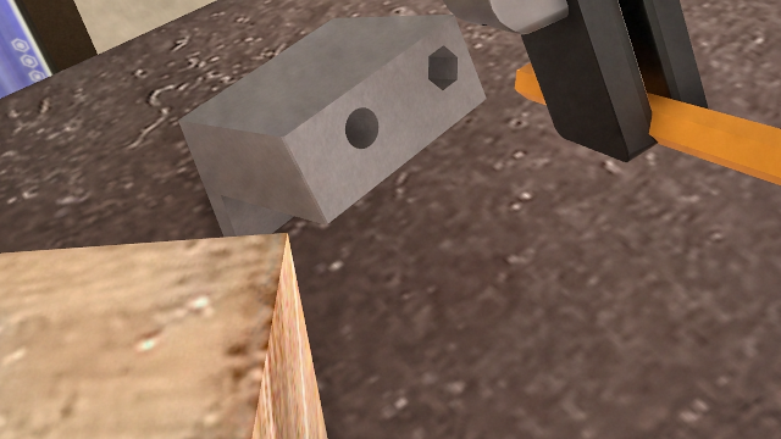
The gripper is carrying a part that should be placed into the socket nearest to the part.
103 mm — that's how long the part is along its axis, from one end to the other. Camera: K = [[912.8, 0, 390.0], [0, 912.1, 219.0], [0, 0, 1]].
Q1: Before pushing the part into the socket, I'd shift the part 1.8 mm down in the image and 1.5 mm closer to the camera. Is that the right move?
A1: Not yet. That move goes the wrong way. Swing the part's tail end 7.7° up in the image and 13.5° farther from the camera, pivoting on its leading end. Shift the part 1.8 mm up in the image and 1.5 mm closer to the camera. Then guide it straight in.
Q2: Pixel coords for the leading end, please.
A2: [529, 80]
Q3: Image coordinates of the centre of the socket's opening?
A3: [443, 68]
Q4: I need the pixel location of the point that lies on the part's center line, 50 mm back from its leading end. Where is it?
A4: [695, 131]
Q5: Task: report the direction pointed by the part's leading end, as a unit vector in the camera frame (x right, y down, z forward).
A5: [-0.40, -0.30, 0.87]
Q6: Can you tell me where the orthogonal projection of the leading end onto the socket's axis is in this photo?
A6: [525, 71]
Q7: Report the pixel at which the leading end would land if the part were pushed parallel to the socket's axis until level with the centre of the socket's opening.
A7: [447, 76]
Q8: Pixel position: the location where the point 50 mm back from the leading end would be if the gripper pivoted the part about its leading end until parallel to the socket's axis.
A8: [750, 90]
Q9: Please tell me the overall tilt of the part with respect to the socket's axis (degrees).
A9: 15.5°
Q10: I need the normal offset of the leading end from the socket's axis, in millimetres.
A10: 2.3 mm
